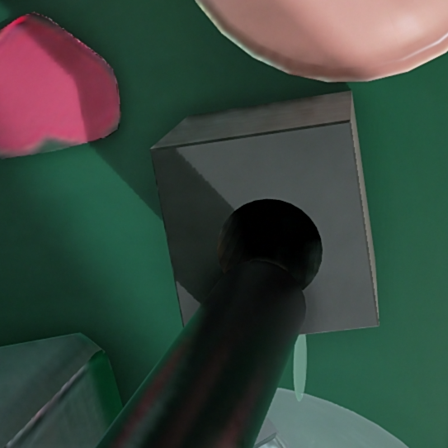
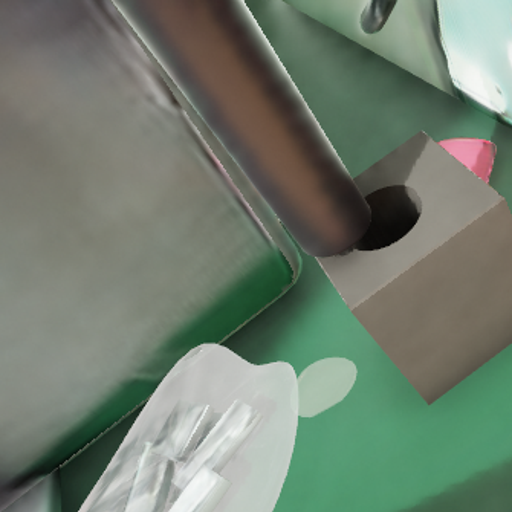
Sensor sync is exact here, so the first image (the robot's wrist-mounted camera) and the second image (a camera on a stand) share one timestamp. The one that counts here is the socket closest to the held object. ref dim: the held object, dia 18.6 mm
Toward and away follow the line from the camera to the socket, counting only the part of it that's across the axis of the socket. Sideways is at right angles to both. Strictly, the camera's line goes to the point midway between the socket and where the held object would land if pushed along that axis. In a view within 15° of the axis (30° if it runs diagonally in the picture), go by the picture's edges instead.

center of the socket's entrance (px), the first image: x=269, y=250
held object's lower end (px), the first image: x=259, y=304
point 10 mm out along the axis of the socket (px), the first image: x=264, y=265
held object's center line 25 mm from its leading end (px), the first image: x=233, y=350
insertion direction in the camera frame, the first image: [0.13, -0.24, 0.96]
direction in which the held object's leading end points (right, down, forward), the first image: [0.21, -0.22, 0.95]
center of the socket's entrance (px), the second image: x=381, y=216
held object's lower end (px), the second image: x=337, y=230
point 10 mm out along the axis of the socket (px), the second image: x=362, y=186
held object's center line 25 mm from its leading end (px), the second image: x=278, y=144
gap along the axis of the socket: 2 mm
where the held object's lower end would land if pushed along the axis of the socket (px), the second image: x=341, y=235
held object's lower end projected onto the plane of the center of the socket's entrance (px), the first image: x=260, y=301
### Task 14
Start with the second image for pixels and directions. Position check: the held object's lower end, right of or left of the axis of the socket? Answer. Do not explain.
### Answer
left
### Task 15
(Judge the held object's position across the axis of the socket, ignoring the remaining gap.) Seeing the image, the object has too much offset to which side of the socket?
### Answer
The left
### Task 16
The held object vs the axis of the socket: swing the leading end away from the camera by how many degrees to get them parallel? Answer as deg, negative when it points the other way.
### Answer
4.7
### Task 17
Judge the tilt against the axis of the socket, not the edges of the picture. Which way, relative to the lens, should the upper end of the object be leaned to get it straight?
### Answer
Toward the lens
